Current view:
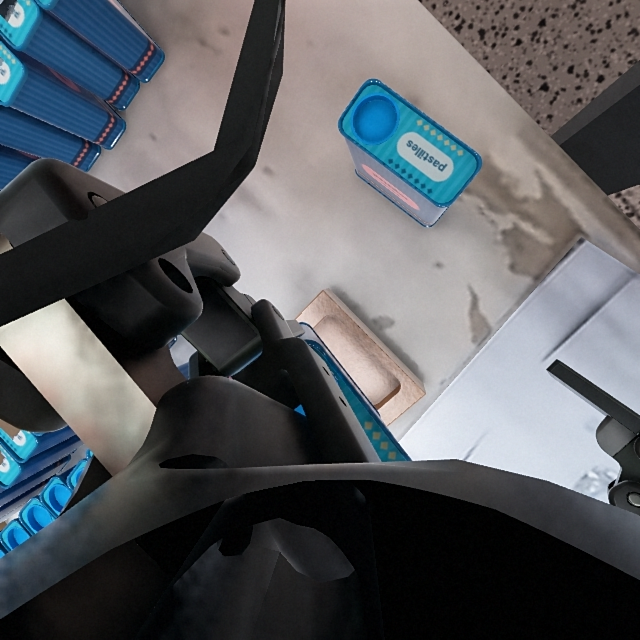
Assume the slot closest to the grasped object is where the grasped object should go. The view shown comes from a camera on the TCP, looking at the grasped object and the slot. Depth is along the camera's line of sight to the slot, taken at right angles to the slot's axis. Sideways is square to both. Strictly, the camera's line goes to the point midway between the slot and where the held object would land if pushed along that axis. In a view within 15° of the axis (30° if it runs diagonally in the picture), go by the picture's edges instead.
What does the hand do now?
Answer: Tilt the grasped object's back end 12 degrees left and 11 degrees farther from the camera, pivoting on its leading end. Turn it 7 degrees counterclockwise, as seen from its back end. Shift the grasped object 9.4 mm right and 1.7 mm farther from the camera. Then push it straight in.

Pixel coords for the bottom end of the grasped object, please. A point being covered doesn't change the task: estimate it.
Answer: [323, 386]

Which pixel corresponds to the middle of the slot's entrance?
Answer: [350, 363]

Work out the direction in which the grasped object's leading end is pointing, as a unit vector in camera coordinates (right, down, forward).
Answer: [-0.07, -0.06, 1.00]

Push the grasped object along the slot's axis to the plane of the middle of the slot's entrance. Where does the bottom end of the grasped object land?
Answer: [341, 356]

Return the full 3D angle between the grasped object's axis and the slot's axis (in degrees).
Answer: 17
